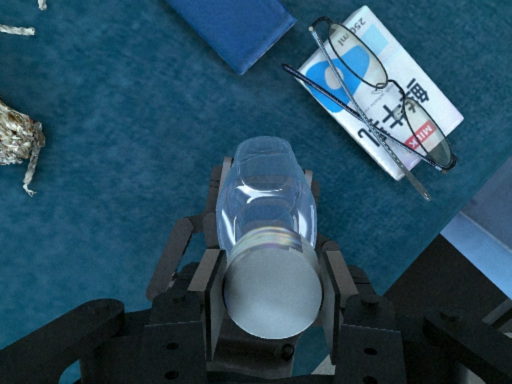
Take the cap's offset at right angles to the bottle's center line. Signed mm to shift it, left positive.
2.0 mm
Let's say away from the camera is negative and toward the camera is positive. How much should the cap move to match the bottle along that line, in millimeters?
-3.6 mm
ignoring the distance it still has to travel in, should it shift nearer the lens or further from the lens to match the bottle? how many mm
further from the lens, 3.6 mm
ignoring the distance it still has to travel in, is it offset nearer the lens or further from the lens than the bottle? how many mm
nearer the lens, 3.6 mm
